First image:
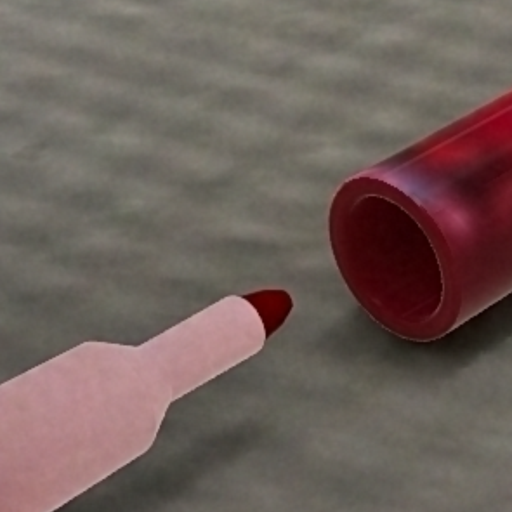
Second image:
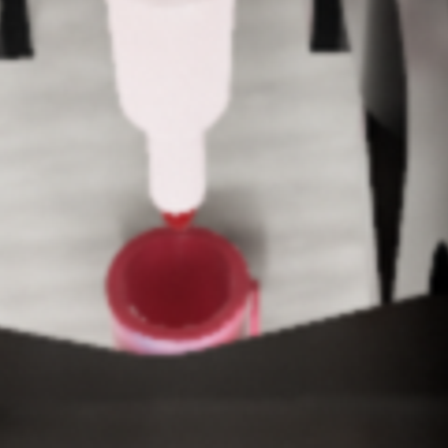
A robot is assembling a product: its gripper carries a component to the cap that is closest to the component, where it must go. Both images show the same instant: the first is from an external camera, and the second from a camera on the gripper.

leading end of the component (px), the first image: [284, 300]
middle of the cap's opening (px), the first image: [390, 260]
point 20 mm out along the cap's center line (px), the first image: [219, 361]
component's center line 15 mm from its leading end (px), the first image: [150, 377]
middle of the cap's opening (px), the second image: [177, 279]
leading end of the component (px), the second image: [178, 222]
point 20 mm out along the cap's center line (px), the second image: [171, 156]
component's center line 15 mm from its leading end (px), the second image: [174, 122]
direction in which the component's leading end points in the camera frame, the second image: [0.02, 0.73, 0.69]
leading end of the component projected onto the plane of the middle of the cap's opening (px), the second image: [182, 292]
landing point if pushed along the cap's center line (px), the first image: [383, 242]

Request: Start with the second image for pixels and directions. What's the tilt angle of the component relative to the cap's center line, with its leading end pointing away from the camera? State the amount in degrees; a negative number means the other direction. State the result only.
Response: 0

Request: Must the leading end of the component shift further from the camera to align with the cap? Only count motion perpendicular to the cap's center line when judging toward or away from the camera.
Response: yes

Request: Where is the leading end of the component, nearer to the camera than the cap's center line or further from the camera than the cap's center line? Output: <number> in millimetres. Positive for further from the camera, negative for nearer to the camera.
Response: -2

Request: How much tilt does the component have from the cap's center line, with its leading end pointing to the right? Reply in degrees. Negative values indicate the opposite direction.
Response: 0

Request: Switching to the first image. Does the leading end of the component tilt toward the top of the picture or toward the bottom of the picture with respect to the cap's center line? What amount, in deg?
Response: 0 degrees
